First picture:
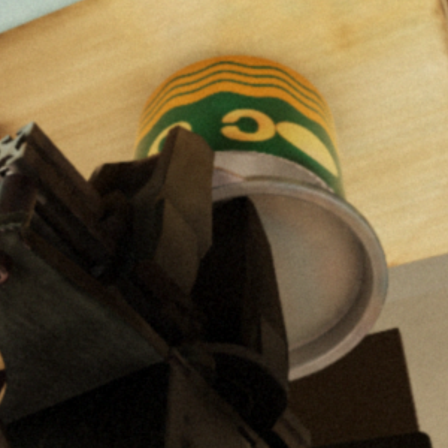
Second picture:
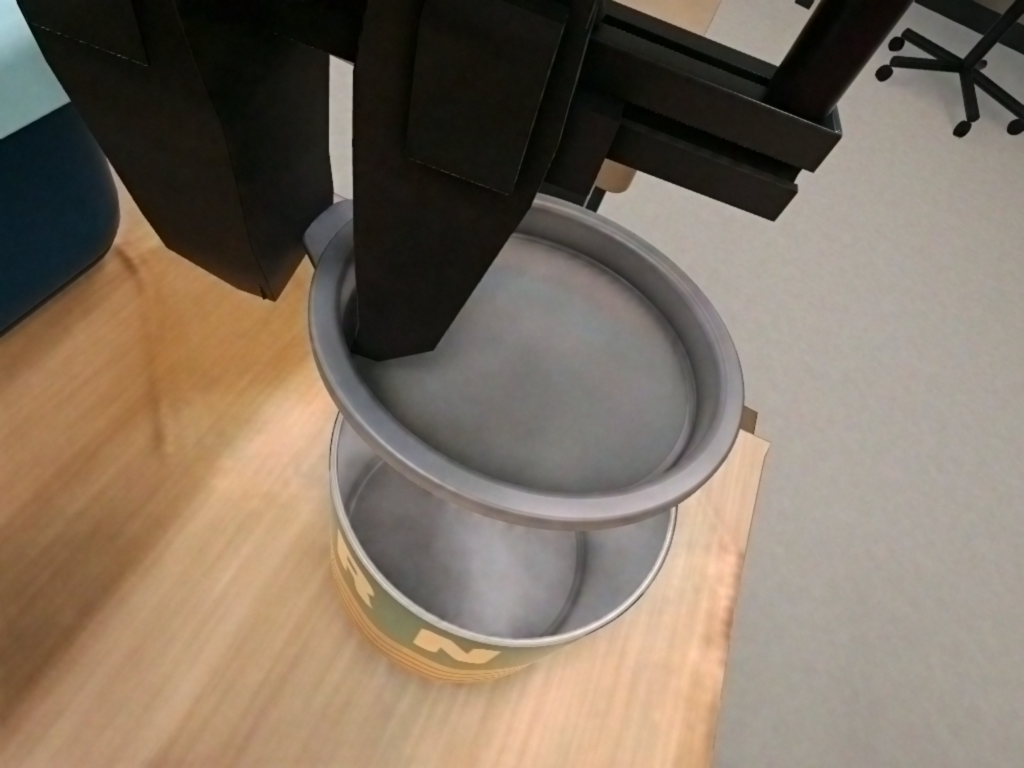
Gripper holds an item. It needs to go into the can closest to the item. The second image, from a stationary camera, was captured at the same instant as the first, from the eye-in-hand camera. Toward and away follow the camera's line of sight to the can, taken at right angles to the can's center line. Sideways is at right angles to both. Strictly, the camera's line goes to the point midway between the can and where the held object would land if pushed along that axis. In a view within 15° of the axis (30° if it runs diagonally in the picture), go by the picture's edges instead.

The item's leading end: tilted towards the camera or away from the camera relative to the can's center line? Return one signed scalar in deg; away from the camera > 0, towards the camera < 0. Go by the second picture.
-6
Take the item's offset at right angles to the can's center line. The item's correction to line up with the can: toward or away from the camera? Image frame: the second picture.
Toward
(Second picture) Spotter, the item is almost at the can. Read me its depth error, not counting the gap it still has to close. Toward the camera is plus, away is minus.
-6.6 mm
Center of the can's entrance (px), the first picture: (234, 243)
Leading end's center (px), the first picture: (250, 271)
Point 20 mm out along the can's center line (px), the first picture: (234, 295)
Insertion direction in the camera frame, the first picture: [0.05, -0.62, 0.78]
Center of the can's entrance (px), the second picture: (514, 455)
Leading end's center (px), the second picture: (525, 353)
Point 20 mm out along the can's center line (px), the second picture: (546, 399)
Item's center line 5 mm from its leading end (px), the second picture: (534, 332)
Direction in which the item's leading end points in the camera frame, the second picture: [-0.26, 0.61, 0.75]
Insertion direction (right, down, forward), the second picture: [-0.25, 0.53, 0.81]
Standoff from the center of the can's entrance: 1.94 cm
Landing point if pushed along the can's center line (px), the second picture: (498, 412)
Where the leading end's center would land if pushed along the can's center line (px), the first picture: (249, 221)
